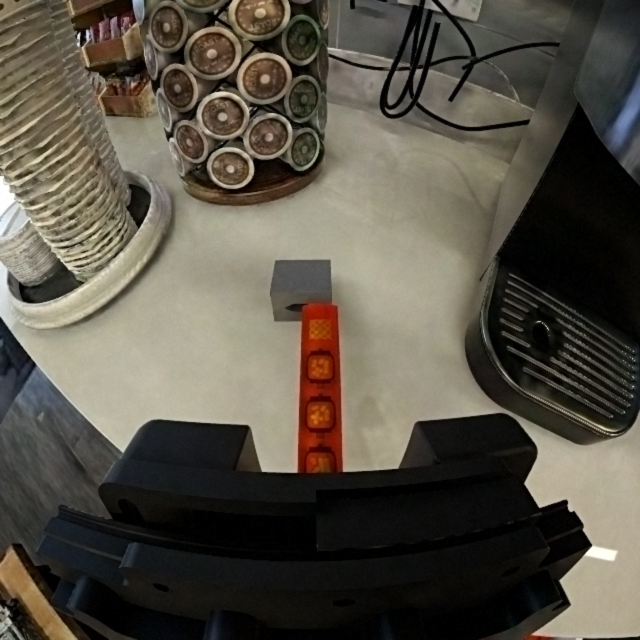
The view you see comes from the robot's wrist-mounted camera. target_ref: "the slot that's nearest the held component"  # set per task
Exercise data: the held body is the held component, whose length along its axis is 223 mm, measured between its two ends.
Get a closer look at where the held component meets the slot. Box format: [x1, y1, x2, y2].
[220, 240, 390, 410]
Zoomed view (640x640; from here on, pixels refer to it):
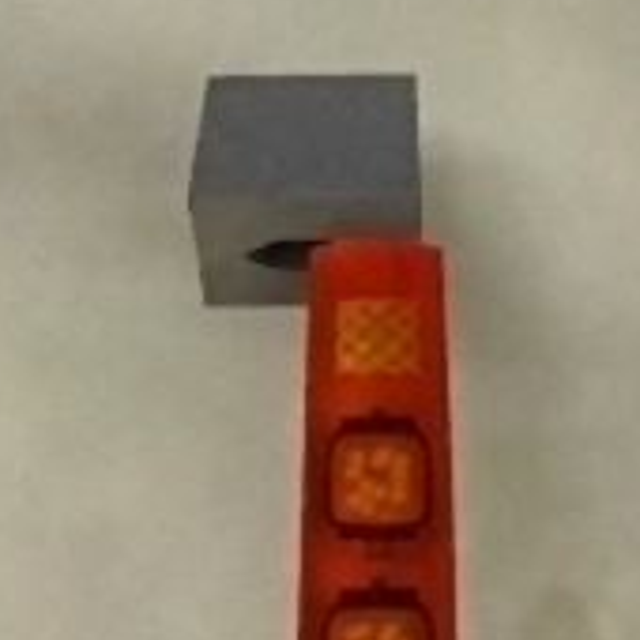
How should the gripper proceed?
Swing the held component's back end 10 deg nearer to the camera, pivoting on its leading end. Move the held component 10.9 mm to the left and 9.6 mm further from the camera. Then slide it straight in.
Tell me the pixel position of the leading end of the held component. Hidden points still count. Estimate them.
(375, 246)
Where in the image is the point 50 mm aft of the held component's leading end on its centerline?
(376, 526)
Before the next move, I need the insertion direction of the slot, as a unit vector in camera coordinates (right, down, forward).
[0.00, -0.73, 0.69]
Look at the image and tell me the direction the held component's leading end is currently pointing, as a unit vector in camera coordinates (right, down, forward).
[0.00, -0.84, 0.54]
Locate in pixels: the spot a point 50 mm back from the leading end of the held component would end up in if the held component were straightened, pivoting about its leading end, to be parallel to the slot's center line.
(375, 496)
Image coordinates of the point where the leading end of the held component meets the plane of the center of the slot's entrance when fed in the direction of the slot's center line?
(375, 216)
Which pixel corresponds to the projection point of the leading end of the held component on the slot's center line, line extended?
(310, 285)
